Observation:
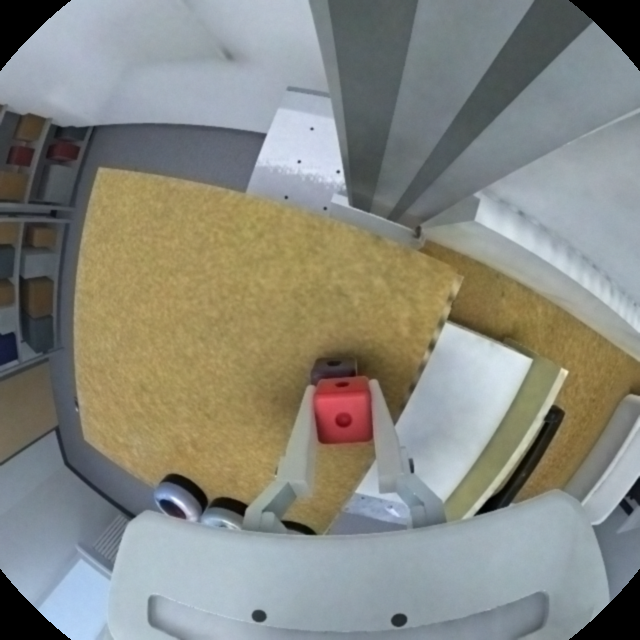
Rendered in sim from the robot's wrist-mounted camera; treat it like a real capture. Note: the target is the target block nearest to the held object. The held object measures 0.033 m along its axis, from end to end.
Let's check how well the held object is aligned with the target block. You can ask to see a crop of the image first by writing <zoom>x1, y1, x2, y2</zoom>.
<zoom>270, 370, 400, 500</zoom>
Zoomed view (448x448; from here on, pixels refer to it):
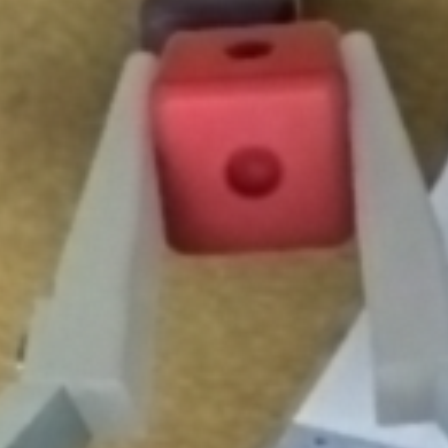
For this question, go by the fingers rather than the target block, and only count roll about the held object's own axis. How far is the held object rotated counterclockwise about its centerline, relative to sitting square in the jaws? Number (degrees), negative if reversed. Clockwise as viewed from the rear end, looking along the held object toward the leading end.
-1
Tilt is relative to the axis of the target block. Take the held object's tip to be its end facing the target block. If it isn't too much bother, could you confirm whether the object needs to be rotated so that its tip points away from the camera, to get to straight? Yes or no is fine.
No
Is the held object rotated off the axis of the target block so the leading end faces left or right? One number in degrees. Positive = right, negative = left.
0
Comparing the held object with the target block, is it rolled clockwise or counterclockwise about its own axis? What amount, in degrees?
Counterclockwise, 2 deg
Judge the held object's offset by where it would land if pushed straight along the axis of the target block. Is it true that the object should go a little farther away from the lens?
Yes
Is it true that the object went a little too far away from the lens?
No
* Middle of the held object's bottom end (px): (259, 102)
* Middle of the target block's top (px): (220, 78)
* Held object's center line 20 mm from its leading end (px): (255, 142)
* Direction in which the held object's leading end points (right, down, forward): [0.11, -0.08, 0.99]
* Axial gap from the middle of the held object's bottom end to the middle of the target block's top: 0.0158 m
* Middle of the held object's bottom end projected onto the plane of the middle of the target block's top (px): (262, 67)
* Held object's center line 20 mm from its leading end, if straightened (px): (254, 154)
